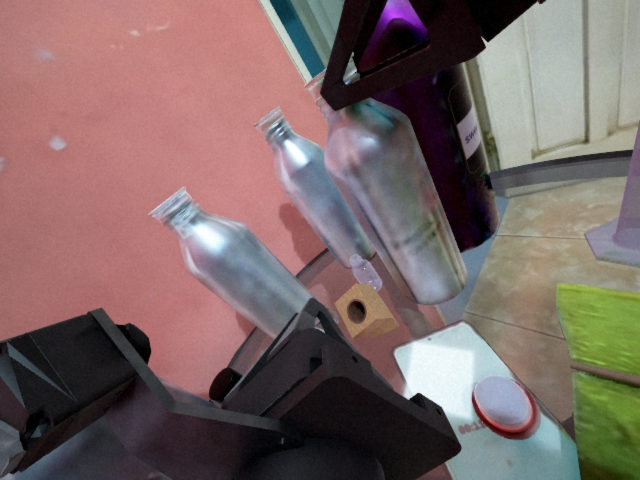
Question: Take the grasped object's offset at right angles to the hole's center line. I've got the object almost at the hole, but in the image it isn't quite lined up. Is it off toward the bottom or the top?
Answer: bottom

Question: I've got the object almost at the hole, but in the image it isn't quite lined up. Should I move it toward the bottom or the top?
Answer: top

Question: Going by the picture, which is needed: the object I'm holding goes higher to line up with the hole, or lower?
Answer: higher

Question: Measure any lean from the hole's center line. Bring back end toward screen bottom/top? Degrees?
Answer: Toward screen bottom, 14°

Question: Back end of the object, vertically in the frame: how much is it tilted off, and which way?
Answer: 14°, up

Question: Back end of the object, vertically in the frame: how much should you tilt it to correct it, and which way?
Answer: 14°, down
